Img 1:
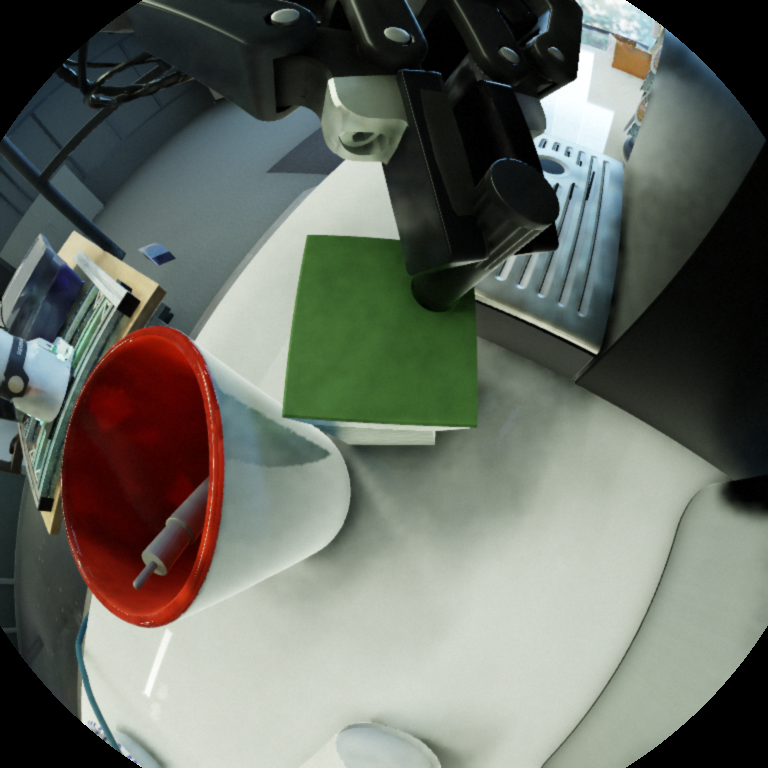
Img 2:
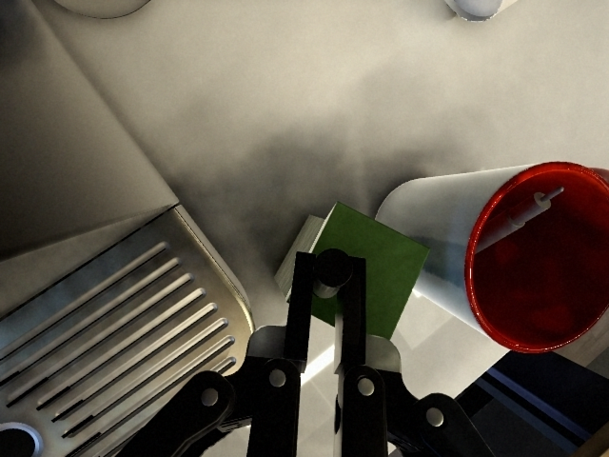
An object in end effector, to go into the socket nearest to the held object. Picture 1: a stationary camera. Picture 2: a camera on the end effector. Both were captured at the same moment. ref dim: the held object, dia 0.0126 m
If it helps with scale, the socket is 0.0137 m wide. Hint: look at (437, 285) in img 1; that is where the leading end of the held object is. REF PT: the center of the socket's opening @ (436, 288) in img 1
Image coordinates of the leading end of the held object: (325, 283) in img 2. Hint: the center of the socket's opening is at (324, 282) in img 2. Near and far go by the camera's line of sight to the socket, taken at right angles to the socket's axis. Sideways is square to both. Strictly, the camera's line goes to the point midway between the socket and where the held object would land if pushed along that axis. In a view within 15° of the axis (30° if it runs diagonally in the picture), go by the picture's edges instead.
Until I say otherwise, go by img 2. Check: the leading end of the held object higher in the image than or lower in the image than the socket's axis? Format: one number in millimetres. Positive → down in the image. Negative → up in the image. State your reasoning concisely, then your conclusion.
Leading end at (325, 283), socket at (324, 282)
Gap along the axis ≈ 1.6 mm
Pushed straight in, it lands at (324, 283)
Its miss has a component of 0.7 px down in the image
Scale that way ≈ 2.32 px/mm
Offset = 0.7 / 2.32 = 0.3 mm
Answer: 0.3
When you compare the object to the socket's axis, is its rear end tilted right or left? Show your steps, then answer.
Leading end at (325, 283)
30 mm back along its center line: (330, 273)
If it were straight, that would be at (335, 283)
The difference has a component of 4.3 px left
At about 2.83 px/mm, that's 4.3 / 2.83 = 1.5 mm
Its rear end leans asin(1.5 / 30) = 3° that way, so its leading end points right
Answer: left
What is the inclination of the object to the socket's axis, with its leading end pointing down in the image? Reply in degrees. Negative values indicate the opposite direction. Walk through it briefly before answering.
Leading end at (325, 283)
30 mm back along its center line: (330, 273)
If it were straight, that would be at (335, 283)
The difference has a component of 10.3 px up in the image
At about 2.88 px/mm, that's 10.3 / 2.88 = 3.6 mm
Its rear end leans asin(3.6 / 30) = 7° that way, so its leading end points down in the image
Answer: 7
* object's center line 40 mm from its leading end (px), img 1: (520, 195)
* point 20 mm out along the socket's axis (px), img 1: (458, 247)
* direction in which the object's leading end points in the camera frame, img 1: [-0.18, 0.07, 0.98]
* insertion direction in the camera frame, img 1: [-0.08, 0.16, 0.98]
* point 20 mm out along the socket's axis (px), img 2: (330, 282)
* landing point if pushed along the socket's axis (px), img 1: (435, 287)
